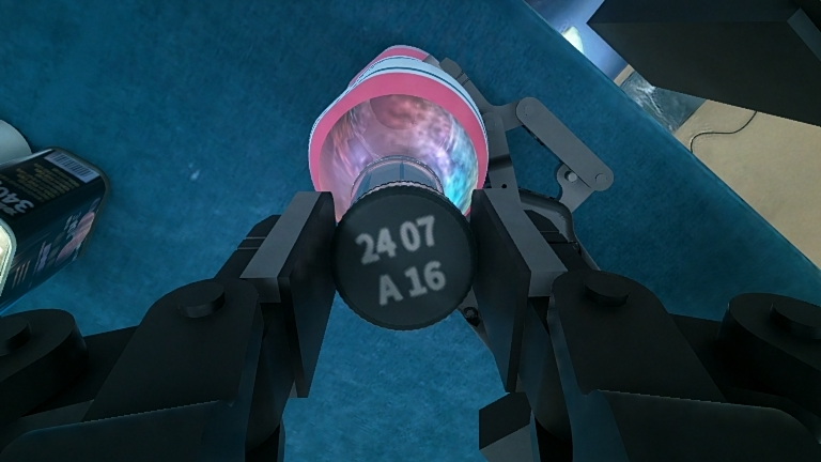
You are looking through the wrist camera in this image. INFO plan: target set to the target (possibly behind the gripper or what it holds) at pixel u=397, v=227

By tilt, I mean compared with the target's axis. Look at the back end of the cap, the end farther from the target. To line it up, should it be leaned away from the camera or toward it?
Away
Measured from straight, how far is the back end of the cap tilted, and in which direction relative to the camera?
18°, toward the camera
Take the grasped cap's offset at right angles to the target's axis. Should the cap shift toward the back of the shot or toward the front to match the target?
Toward the front
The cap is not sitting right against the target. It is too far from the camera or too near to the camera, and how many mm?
Too far from the camera, by 2.0 mm.
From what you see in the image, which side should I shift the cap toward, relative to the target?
The left
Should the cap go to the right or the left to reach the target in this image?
The left
